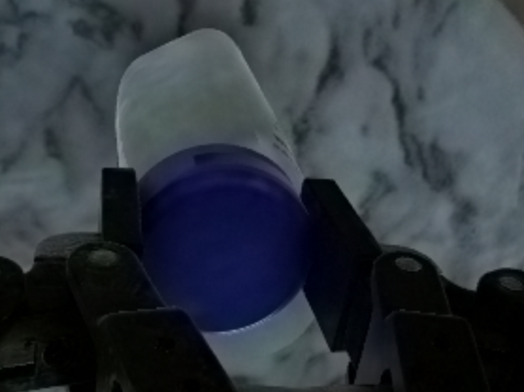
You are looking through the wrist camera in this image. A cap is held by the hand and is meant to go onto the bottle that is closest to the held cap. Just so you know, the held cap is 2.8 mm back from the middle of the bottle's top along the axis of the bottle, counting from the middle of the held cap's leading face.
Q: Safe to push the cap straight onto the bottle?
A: Not yet. Move the cap 3.6 mm to the right and 25.1 mm further from the camera. Then slide it straight on.
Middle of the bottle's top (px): (247, 301)
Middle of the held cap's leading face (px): (211, 223)
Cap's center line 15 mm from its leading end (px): (221, 257)
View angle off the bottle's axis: 35 degrees
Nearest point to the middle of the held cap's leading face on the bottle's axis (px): (249, 308)
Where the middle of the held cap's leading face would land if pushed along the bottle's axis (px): (210, 217)
